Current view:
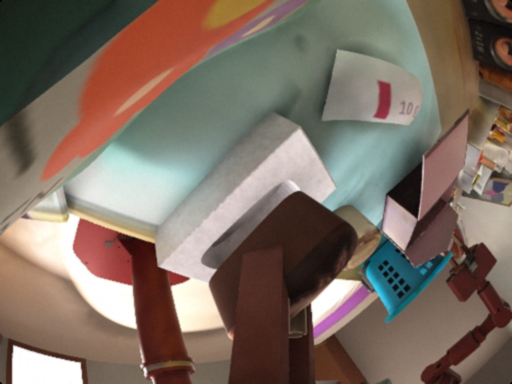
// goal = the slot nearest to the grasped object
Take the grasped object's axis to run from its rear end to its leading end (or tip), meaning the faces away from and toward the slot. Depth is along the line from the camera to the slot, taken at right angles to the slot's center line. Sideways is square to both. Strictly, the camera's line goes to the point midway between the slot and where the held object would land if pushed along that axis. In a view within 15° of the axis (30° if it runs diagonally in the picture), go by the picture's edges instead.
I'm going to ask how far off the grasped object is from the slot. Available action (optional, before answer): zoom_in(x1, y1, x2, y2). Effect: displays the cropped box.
zoom_in(110, 130, 340, 360)
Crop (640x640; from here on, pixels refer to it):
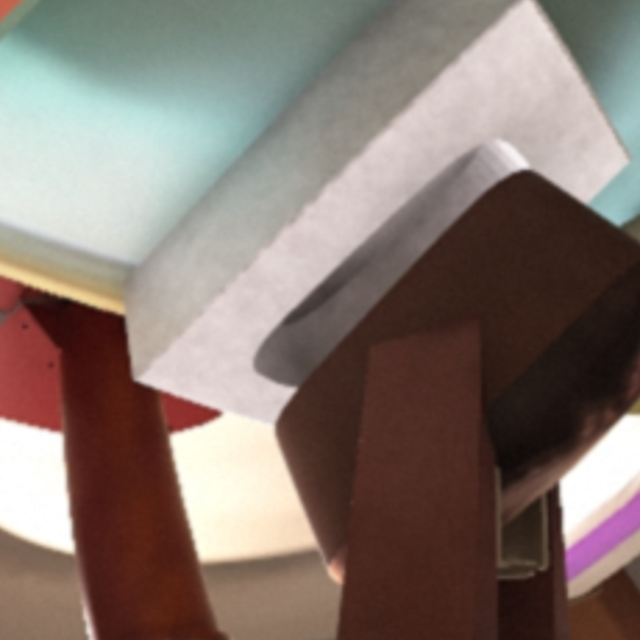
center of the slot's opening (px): [391, 277]
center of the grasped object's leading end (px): [422, 329]
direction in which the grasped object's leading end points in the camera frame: [-0.41, -0.38, 0.83]
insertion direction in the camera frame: [-0.40, -0.53, 0.74]
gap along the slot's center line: 18 mm
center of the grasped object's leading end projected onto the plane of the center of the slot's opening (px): [388, 272]
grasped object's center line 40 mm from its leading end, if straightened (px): [520, 486]
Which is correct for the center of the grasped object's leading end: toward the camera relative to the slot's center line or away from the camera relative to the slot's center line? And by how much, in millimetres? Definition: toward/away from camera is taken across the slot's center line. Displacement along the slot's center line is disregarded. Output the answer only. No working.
toward, 2 mm
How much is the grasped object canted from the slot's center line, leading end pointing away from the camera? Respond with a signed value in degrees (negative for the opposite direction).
9
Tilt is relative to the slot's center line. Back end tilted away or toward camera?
toward
